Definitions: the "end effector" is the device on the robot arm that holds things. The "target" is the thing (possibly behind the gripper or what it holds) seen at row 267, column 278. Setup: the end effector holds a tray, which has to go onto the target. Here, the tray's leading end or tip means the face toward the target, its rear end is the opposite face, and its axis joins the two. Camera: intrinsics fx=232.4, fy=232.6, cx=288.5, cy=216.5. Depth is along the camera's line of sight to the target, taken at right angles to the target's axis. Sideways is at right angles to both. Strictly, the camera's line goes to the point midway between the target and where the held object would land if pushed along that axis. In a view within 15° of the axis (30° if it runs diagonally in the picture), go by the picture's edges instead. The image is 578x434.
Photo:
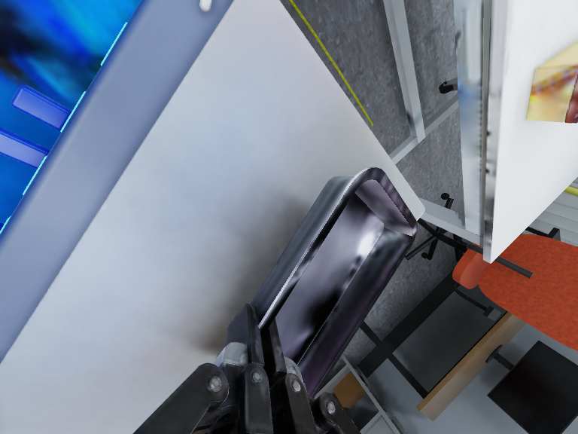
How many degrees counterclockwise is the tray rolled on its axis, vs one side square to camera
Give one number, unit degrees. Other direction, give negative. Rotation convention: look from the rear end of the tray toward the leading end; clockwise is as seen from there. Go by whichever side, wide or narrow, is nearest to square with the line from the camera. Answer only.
24
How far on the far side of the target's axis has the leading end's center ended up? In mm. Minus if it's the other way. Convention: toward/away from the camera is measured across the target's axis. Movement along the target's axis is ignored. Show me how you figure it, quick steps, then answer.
Leading end at (290, 316), target at (278, 267)
Gap along the axis ≈ 38.2 mm
Pushed straight on, it lands at (271, 285)
Its miss has a component of 10.4 px away from the camera
Scale that way ≈ 0.78 px/mm
Offset = 10.4 / 0.78 = 13.3 mm
Answer: 13.3
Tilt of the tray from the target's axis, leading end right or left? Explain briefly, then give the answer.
Leading end at (290, 316)
20 mm back along its center line: (306, 335)
If it were straight, that would be at (302, 337)
The difference has a component of 3.9 px right
At about 1.43 px/mm, that's 3.9 / 1.43 = 2.7 mm
Its rear end leans asin(2.7 / 20) = 8° that way, so its leading end points left
Answer: left
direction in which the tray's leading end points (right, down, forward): [-0.58, -0.38, 0.72]
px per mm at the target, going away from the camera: 0.8
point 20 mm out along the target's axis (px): (288, 281)
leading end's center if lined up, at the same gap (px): (299, 296)
